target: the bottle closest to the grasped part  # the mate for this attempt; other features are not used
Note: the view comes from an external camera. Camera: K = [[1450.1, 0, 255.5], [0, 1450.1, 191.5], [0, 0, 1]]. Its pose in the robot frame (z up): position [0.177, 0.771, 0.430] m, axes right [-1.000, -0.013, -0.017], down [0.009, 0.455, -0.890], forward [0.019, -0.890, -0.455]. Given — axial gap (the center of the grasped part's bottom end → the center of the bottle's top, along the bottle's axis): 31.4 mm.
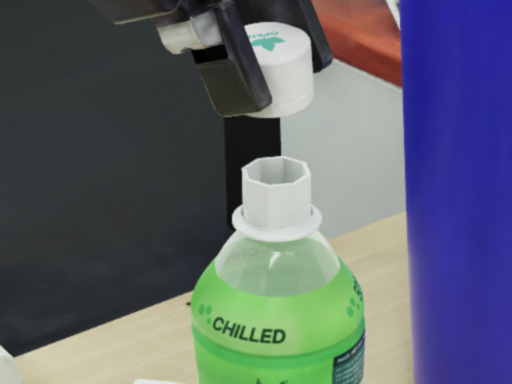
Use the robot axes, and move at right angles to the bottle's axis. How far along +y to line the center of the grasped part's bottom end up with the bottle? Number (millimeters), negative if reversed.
-5.7

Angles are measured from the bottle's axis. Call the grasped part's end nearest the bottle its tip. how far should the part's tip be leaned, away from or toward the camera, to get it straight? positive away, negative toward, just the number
-7.0°

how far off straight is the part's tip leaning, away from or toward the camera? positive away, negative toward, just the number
+7.0°

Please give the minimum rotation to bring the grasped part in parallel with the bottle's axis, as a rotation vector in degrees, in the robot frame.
[7, -1, 0]

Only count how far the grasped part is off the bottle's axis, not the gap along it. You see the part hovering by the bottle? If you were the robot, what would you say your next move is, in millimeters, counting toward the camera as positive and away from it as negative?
-5.7 mm

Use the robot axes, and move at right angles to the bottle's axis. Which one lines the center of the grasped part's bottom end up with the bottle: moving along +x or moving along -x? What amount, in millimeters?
2.0 mm -x

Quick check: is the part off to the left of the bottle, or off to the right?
It's off to the left.

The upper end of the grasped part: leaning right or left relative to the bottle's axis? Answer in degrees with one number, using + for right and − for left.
-1.4

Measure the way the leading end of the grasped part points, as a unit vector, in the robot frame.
[-0.02, -0.12, -0.99]

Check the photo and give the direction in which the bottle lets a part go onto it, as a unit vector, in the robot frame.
[0.00, 0.00, -1.00]

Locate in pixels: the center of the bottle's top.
(276, 171)

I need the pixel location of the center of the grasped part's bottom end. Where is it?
(269, 95)

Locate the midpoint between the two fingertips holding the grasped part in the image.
(278, 91)

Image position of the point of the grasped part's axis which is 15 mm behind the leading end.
(267, 56)

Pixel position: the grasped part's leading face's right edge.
(313, 94)

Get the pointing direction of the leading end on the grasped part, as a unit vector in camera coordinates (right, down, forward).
[0.04, 0.83, 0.56]

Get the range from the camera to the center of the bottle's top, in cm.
51.2 cm

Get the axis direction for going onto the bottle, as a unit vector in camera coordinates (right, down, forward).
[0.02, 0.89, 0.46]

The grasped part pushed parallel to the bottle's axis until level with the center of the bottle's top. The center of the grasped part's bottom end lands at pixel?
(270, 178)
